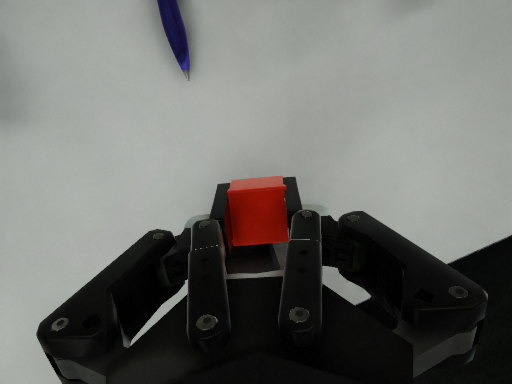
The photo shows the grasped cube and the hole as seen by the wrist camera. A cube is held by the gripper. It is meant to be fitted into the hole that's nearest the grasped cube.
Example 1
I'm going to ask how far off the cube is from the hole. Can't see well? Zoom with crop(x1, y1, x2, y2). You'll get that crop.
crop(140, 150, 370, 380)
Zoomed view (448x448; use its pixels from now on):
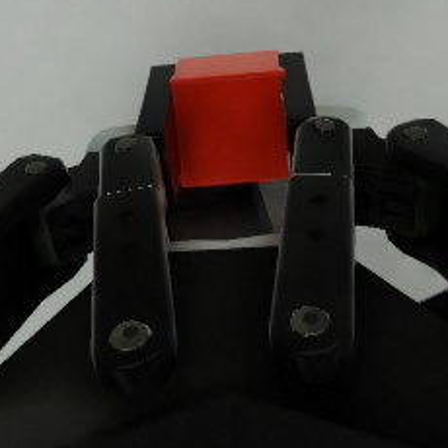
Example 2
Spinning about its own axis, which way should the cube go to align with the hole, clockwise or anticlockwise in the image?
It should go anticlockwise.
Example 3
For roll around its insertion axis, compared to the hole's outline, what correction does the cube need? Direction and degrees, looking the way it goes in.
Counterclockwise 9.7°
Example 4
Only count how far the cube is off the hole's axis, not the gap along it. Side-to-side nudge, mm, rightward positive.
-11 mm
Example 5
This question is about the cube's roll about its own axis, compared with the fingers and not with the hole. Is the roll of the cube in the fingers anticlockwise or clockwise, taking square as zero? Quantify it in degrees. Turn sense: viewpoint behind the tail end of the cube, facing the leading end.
Anticlockwise, 0.7°
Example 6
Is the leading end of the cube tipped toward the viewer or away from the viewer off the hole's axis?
Toward
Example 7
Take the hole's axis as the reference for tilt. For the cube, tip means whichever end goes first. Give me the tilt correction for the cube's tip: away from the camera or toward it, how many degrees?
Away from the camera, 19.3°
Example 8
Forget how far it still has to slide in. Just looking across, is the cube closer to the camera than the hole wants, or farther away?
closer
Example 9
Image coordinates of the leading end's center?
[237, 165]
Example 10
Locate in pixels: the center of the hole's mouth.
[203, 203]
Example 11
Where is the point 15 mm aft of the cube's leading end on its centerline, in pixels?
[232, 114]
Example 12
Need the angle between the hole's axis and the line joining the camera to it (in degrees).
48.2°
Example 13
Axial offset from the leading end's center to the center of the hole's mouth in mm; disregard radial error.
19 mm
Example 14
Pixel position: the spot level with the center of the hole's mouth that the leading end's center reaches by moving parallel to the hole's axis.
[242, 216]
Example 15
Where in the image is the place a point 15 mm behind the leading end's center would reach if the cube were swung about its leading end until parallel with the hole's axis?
[233, 122]
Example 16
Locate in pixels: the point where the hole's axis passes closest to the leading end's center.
[196, 154]
